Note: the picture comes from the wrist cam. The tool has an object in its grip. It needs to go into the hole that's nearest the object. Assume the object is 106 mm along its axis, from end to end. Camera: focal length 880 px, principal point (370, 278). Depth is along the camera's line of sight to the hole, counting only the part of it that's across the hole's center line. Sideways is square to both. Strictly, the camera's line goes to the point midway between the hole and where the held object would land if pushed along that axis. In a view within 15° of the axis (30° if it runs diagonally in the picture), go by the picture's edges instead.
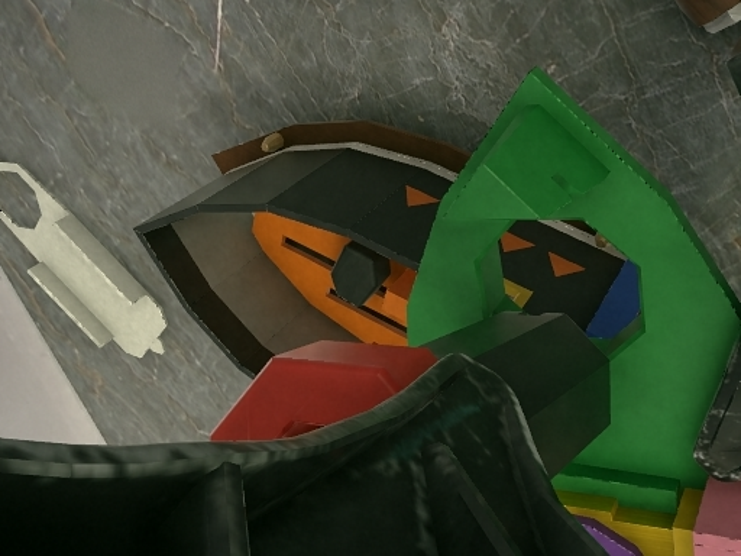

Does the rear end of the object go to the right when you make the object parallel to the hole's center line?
yes
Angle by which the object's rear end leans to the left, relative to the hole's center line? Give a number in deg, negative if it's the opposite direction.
11
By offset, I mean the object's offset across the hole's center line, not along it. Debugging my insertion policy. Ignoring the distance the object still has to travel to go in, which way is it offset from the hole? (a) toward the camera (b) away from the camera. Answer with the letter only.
b
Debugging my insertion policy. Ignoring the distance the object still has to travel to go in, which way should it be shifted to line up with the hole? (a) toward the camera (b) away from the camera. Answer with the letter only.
a
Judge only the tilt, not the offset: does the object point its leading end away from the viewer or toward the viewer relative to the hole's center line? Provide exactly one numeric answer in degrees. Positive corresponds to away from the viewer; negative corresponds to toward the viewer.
16
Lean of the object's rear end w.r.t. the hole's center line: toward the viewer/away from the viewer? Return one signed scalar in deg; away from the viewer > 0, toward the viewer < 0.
-16
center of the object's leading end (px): (541, 382)
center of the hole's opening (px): (557, 295)
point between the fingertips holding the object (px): (325, 475)
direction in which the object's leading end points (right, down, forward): [0.52, -0.13, 0.85]
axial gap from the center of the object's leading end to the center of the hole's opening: 12.7 mm
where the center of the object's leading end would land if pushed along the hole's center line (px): (555, 359)
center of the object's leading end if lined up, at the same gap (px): (542, 317)
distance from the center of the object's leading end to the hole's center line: 21.0 mm
